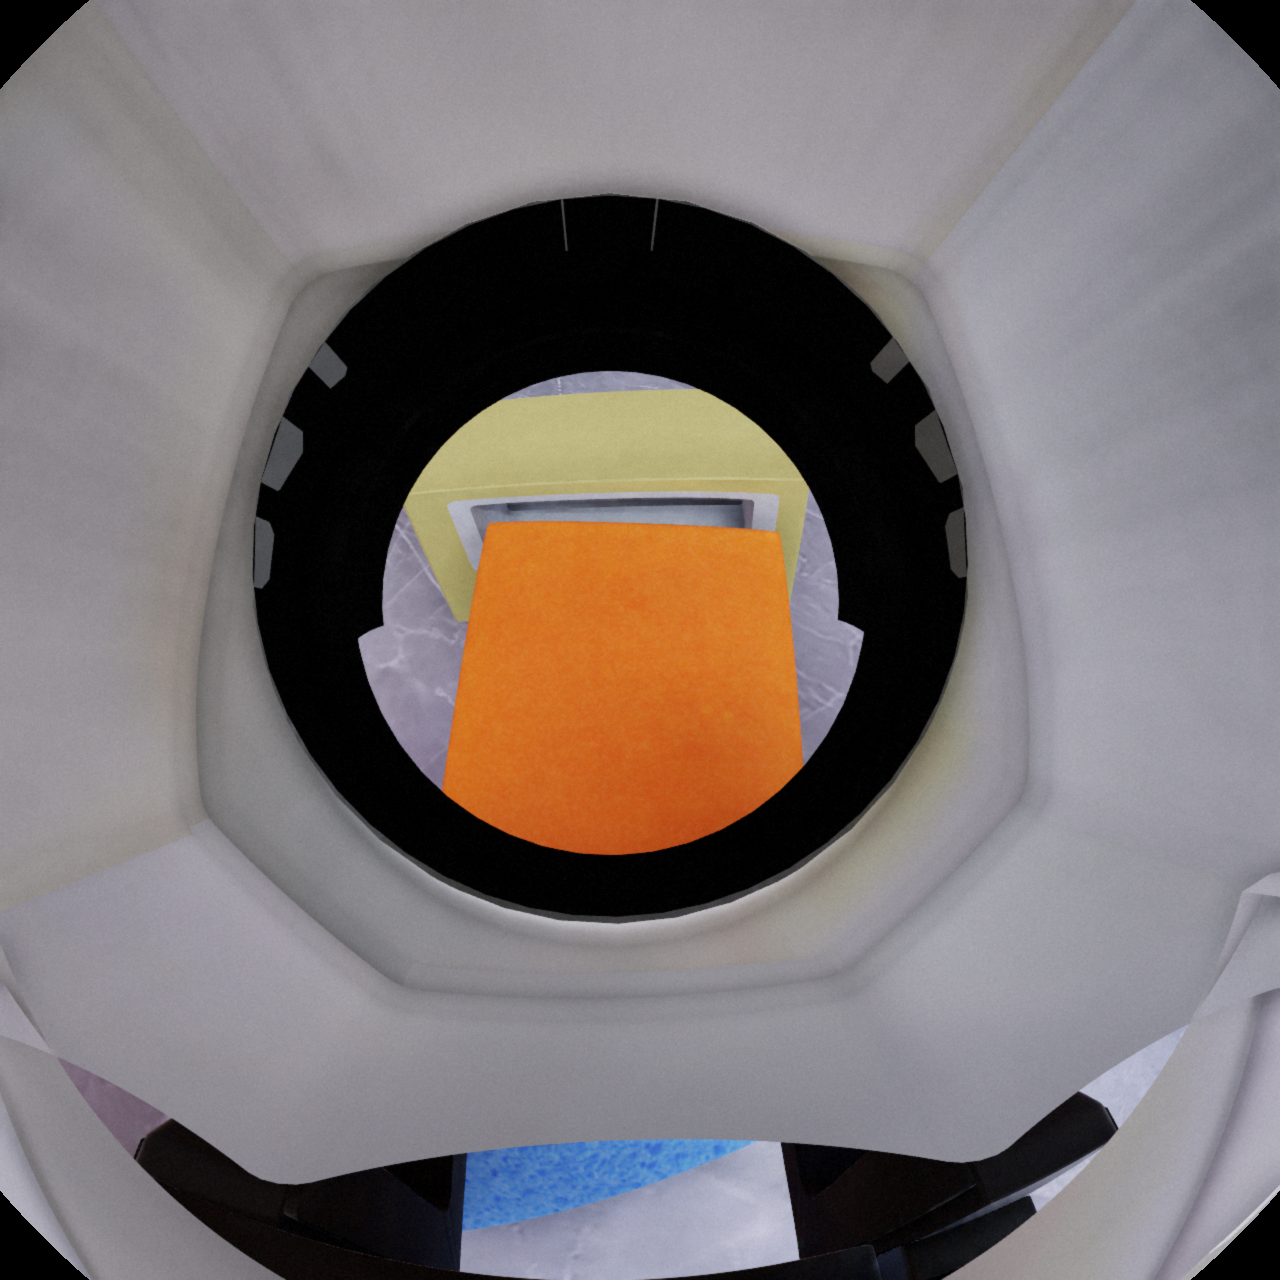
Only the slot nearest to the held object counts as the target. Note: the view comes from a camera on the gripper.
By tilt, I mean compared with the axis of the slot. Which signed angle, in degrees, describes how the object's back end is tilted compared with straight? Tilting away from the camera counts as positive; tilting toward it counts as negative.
+8°

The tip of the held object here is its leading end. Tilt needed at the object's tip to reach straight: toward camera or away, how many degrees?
Away, 8°

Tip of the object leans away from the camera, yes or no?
No

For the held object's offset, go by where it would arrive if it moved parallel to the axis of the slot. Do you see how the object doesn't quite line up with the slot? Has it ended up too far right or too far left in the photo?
It's ended up too far right.

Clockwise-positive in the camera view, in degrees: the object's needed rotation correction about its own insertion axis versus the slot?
-6°

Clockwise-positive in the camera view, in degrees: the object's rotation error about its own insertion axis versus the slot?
6°

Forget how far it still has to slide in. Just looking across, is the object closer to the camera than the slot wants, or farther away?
closer

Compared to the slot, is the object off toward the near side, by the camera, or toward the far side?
Toward the near side, 1 mm.

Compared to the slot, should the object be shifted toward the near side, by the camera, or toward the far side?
Toward the far side, 1 mm.

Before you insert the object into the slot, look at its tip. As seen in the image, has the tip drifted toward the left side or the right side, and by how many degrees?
The left side, 2 degrees

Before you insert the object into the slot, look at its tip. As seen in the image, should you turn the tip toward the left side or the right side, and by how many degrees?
The right side, 2 degrees

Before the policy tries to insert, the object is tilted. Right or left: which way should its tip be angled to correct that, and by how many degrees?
Right, 2 degrees
